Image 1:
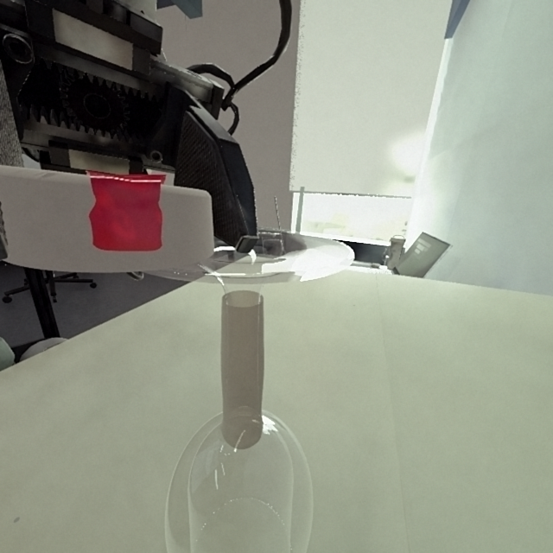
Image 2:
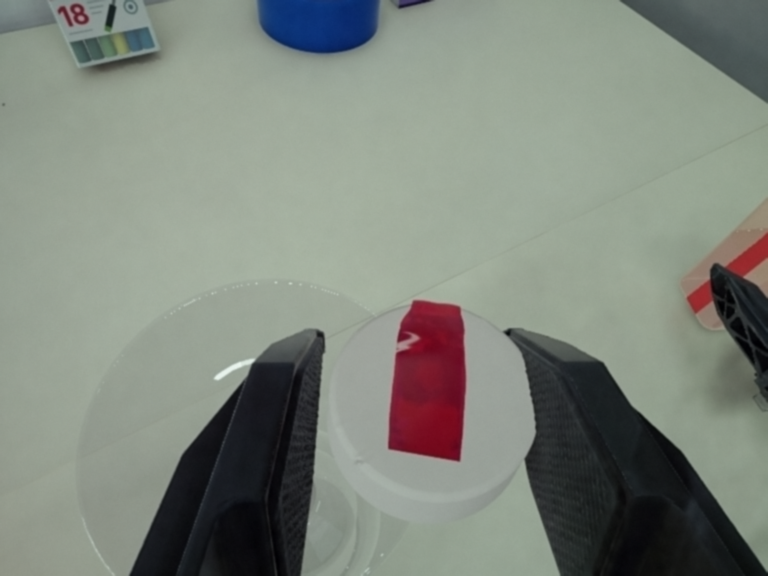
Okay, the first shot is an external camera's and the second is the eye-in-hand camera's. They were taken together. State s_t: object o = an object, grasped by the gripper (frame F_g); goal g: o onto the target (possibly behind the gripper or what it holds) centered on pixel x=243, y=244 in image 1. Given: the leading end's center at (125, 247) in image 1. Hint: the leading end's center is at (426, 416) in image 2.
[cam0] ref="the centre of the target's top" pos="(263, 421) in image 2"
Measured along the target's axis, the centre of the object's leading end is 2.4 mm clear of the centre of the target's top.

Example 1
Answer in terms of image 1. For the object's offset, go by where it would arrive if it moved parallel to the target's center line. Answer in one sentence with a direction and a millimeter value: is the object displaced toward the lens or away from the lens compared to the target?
It is displaced 12.6 mm toward the lens.

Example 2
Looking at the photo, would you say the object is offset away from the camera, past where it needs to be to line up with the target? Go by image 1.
No

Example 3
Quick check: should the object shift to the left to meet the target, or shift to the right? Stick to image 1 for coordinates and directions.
It should shift to the right.

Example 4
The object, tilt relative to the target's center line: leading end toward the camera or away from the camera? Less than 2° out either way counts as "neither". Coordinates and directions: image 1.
neither

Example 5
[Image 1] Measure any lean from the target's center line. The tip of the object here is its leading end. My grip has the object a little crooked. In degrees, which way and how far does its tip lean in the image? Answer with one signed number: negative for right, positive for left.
4°

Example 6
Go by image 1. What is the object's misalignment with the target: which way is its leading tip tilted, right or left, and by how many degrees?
Left, 4 degrees

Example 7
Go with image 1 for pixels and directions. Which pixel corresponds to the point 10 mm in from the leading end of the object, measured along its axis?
(122, 203)

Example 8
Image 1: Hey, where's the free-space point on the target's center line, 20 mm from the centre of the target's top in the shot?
(243, 178)

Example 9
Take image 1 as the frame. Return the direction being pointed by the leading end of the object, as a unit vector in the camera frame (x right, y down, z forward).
[-0.11, 0.95, 0.30]

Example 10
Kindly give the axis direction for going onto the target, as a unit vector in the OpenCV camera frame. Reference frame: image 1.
[-0.05, 0.95, 0.32]

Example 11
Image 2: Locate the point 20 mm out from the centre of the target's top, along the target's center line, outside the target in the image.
(250, 384)

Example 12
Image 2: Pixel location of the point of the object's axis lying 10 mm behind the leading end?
(431, 398)

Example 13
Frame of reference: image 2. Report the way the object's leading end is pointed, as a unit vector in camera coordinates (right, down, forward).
[-0.03, 0.56, 0.83]

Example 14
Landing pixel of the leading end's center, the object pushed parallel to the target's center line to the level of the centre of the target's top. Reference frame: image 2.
(424, 420)

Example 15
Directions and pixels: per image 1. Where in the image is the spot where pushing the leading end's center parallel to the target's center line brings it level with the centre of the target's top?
(127, 257)

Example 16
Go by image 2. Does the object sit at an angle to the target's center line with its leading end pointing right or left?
Right

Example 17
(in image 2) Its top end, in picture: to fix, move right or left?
right

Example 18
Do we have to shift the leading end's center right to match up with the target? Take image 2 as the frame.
No

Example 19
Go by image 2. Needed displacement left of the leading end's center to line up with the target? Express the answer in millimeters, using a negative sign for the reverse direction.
32.8
